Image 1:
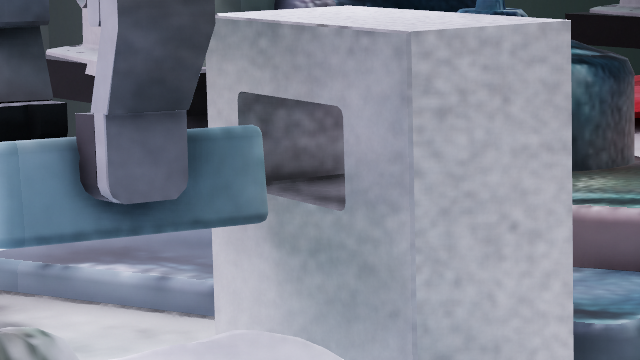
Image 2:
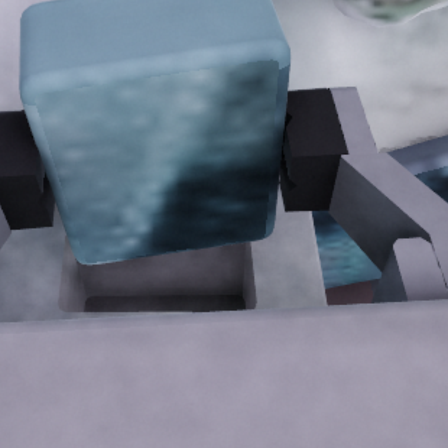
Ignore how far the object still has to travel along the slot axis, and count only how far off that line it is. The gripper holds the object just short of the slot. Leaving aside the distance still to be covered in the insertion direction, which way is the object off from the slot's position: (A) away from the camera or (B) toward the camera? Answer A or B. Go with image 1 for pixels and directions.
A

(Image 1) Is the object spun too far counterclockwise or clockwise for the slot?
Counterclockwise

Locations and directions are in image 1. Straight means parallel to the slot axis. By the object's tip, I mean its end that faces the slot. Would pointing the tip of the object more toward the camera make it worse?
No

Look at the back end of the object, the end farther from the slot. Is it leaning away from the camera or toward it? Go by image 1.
Toward it

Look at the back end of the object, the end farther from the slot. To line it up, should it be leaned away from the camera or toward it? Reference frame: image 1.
Away

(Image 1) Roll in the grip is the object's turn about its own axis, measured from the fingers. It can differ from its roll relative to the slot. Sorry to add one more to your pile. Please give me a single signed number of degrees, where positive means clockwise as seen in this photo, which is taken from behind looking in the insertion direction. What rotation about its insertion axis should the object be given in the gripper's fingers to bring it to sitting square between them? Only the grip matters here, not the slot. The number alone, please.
5

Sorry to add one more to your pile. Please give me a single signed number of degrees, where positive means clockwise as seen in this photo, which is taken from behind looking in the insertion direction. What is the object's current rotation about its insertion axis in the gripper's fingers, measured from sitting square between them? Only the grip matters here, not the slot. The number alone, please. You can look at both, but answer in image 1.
-5

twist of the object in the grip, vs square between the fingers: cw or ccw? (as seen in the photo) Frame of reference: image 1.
ccw

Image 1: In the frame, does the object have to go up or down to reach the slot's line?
It has to go up in the frame.

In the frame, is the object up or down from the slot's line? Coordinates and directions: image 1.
It's down from the line in the frame.

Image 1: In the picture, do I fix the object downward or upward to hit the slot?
Fix it upward in the picture.
